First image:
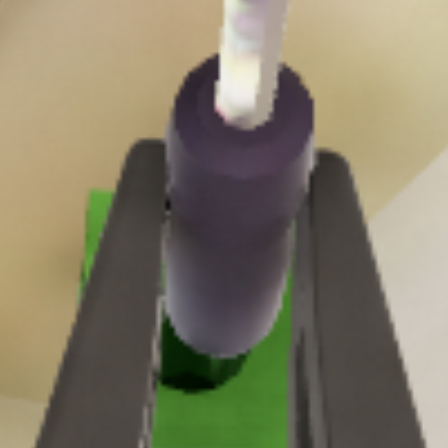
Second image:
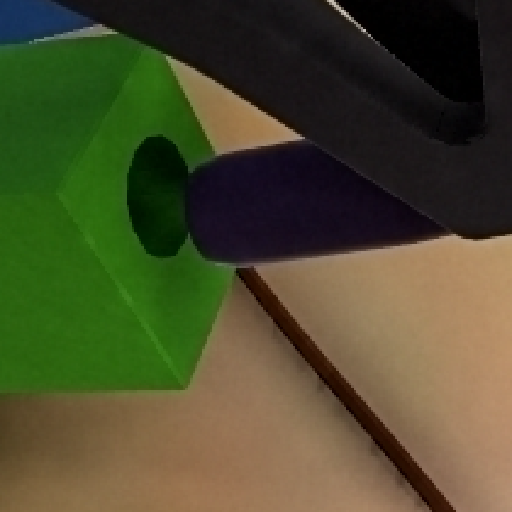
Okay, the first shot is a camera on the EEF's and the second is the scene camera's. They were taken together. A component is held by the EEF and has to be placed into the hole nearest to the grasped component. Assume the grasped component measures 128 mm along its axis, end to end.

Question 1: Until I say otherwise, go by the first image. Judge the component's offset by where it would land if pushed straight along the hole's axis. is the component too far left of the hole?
no
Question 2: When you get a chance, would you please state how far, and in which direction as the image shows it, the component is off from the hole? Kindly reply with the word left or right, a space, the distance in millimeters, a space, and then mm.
right 3.0 mm
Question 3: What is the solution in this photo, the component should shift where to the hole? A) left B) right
A
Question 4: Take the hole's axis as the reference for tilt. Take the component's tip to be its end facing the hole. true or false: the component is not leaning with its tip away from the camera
false
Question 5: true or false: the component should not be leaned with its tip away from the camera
true
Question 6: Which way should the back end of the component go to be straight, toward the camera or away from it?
Away from the camera, by 5°.
